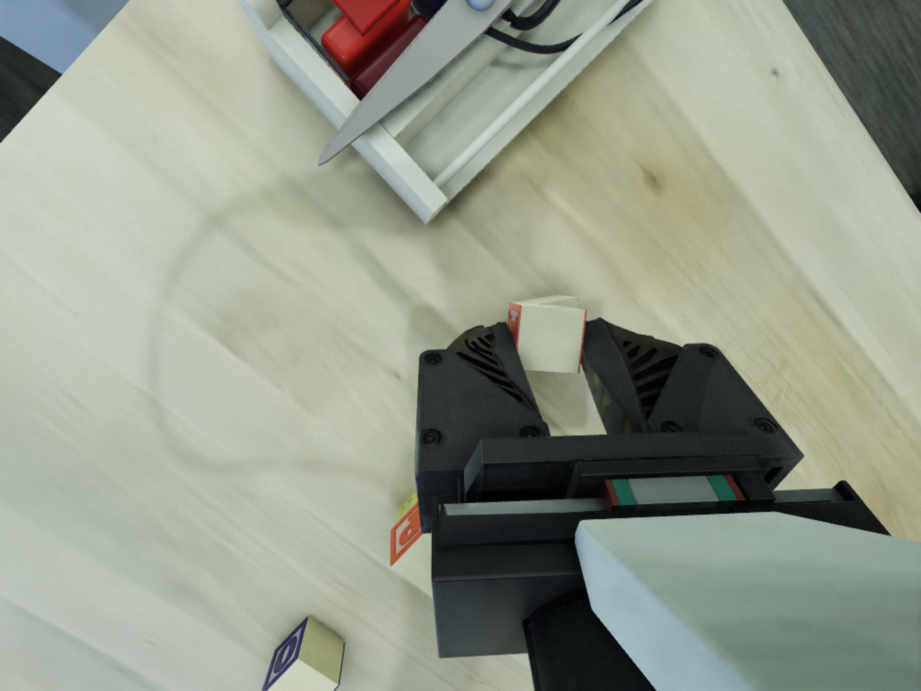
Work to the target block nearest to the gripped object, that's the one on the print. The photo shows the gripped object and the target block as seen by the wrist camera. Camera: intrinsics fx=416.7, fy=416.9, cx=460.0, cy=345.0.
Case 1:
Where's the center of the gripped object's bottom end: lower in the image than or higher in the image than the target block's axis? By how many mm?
5.1 mm lower

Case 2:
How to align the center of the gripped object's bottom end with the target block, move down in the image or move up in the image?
up

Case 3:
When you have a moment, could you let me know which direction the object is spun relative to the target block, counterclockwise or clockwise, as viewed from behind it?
Clockwise

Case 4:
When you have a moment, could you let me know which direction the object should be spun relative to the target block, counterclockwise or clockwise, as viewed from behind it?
Counterclockwise

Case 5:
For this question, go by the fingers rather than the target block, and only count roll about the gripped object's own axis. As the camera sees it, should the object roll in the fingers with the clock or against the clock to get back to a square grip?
against the clock

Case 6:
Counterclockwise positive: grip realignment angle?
+5°

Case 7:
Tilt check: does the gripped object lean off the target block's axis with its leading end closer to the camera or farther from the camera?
farther

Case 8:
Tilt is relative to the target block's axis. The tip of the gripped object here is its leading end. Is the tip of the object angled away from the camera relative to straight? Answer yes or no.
yes

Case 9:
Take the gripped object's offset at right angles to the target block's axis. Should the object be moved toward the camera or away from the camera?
away from the camera

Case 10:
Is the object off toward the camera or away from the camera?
toward the camera
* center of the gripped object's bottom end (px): (535, 332)
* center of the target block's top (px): (554, 328)
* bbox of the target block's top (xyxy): [523, 296, 584, 360]
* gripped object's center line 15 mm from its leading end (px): (542, 336)
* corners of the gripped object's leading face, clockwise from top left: (509, 302), (567, 306), (561, 362), (503, 358)
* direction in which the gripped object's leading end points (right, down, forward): [-0.05, -0.14, 0.99]
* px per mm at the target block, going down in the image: 1.9
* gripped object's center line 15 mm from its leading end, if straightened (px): (545, 336)
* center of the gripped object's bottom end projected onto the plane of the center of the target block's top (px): (533, 331)
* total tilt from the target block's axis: 6°
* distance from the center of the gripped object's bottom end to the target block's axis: 11.6 mm
